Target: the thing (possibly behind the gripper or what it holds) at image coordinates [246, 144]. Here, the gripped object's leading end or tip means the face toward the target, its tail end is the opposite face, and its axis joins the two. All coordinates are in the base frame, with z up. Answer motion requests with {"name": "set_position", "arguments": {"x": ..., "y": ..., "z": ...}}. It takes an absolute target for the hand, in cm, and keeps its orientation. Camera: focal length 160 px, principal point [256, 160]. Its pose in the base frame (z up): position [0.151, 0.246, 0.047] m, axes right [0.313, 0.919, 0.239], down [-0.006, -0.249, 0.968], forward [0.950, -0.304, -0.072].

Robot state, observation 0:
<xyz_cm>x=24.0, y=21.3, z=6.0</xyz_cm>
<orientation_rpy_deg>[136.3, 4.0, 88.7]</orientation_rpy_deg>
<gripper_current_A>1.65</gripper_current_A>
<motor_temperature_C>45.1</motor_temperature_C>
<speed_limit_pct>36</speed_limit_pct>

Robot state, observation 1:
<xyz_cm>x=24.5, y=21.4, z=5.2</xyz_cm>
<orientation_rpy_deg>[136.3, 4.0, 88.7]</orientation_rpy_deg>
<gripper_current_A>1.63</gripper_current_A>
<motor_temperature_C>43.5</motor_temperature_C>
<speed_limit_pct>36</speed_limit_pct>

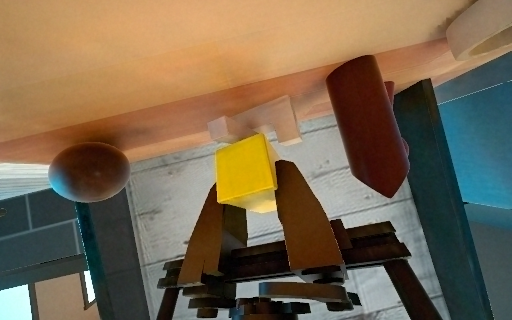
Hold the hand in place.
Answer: {"name": "set_position", "arguments": {"x": 24.5, "y": 21.4, "z": 5.2}}

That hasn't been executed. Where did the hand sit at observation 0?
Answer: x=24.0, y=21.3, z=6.0
